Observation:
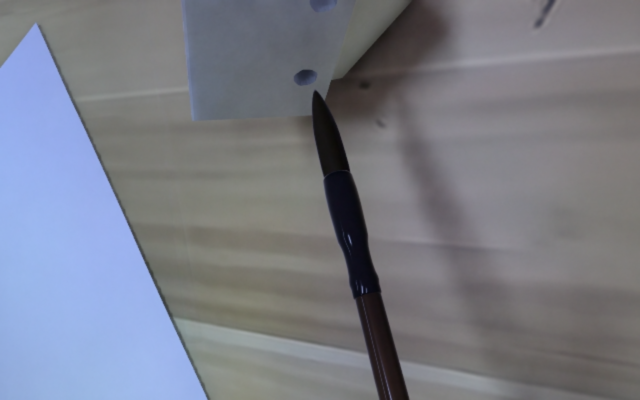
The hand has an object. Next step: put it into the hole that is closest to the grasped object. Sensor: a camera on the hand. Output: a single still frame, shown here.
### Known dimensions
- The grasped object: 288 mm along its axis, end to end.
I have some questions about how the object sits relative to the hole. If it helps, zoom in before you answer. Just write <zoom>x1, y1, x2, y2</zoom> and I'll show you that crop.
<zoom>260, 50, 390, 180</zoom>
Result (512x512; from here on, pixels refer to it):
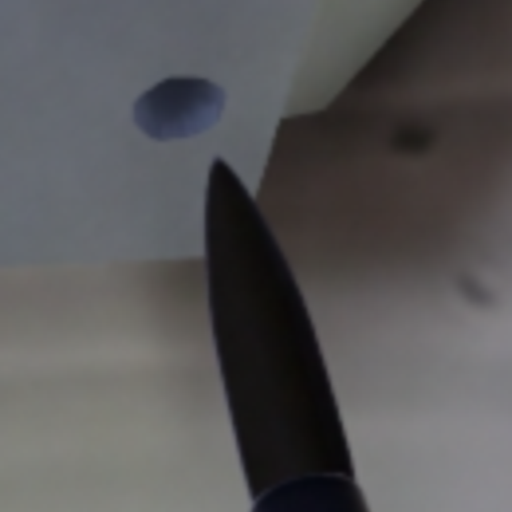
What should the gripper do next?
Shift the object 2.2 mm left. Then guide it straight in.
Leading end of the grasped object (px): (216, 157)
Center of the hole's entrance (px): (178, 108)
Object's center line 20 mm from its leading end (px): (264, 345)
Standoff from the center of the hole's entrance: 5.7 mm
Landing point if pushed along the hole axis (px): (204, 106)
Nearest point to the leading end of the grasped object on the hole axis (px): (190, 159)
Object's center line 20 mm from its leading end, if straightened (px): (261, 347)
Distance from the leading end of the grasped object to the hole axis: 2.3 mm
